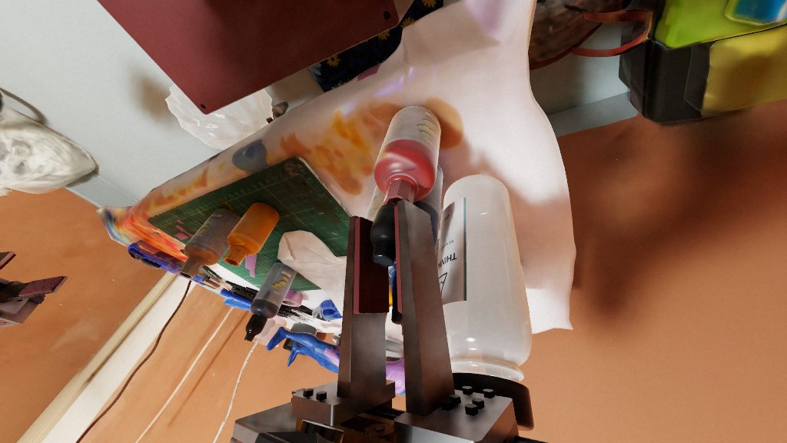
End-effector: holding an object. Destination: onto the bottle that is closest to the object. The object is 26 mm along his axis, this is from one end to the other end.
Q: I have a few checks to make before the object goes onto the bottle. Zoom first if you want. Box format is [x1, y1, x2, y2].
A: [350, 180, 450, 280]
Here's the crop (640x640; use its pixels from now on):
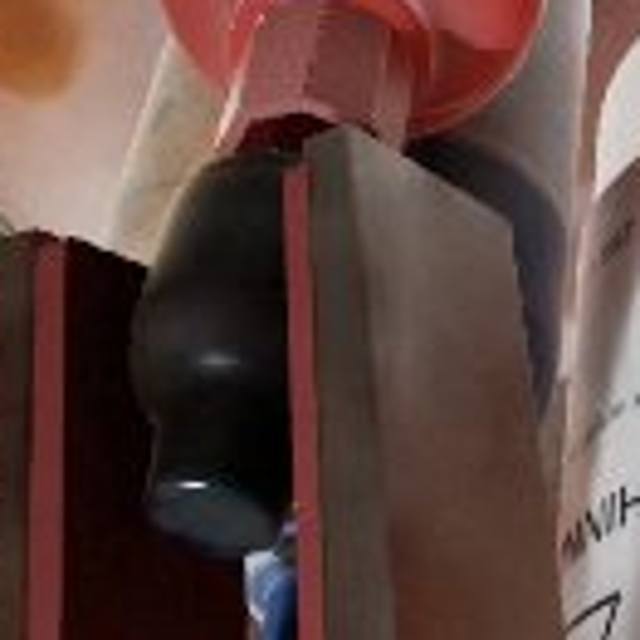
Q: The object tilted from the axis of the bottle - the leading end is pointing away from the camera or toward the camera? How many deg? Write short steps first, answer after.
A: Leading end at (291, 233)
20 mm back along its center line: (234, 448)
If it were straight, that would be at (242, 445)
The difference has a component of 4.5 px away from the camera
At about 7.86 px/mm, that's 4.5 / 7.86 = 0.6 mm
Its tail end leans asin(0.6 / 20) = 2° that way, so its leading end points toward the camera
=> toward, 2°
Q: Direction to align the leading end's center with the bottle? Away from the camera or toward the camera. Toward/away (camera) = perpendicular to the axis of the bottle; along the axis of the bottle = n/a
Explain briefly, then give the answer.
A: Leading end at (291, 233), bottle at (304, 165)
Gap along the axis ≈ 5.5 mm
Pushed straight on, it lands at (303, 181)
Its miss has a component of 16.1 px away from the camera
Scale that way ≈ 8.62 px/mm
Offset = 16.1 / 8.62 = 1.9 mm
=> toward
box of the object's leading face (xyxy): [172, 146, 412, 310]
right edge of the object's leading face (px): (410, 263)
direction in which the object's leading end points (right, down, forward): [0.20, -0.76, 0.61]
